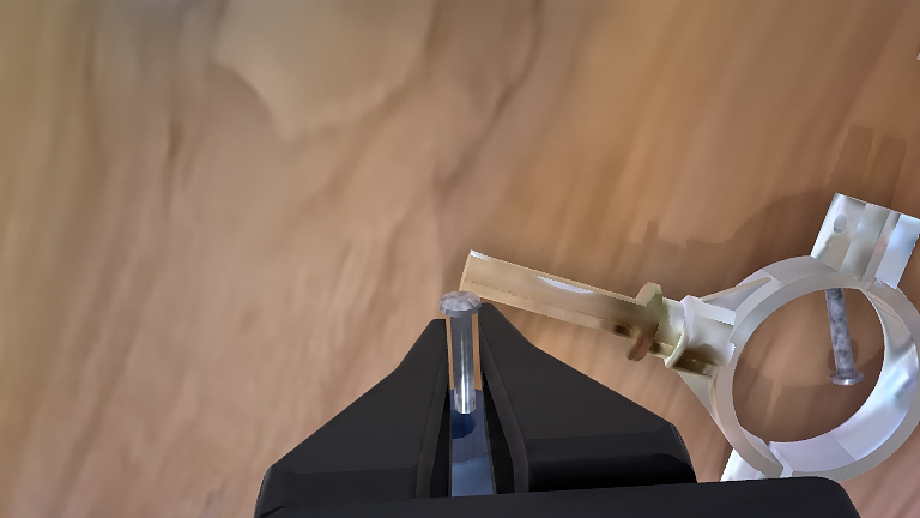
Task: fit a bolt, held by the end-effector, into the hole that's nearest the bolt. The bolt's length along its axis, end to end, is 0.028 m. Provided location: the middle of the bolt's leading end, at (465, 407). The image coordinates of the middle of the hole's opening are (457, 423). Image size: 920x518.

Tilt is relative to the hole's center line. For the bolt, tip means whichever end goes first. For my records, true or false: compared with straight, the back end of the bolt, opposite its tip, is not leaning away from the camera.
False

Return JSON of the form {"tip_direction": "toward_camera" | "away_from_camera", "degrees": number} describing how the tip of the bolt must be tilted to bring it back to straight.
{"tip_direction": "away_from_camera", "degrees": 8}

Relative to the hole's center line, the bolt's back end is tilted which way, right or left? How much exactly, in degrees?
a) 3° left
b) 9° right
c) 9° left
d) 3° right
b

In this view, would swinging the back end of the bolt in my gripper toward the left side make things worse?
No

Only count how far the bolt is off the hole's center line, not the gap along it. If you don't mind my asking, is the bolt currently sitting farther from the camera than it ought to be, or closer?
closer

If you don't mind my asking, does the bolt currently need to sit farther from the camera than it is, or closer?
farther

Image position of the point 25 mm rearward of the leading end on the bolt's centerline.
(460, 307)

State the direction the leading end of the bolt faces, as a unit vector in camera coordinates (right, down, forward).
[0.04, 0.89, 0.45]

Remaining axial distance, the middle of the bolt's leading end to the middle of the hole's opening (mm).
8.5 mm

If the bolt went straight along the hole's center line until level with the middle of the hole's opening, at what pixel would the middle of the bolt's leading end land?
(471, 433)
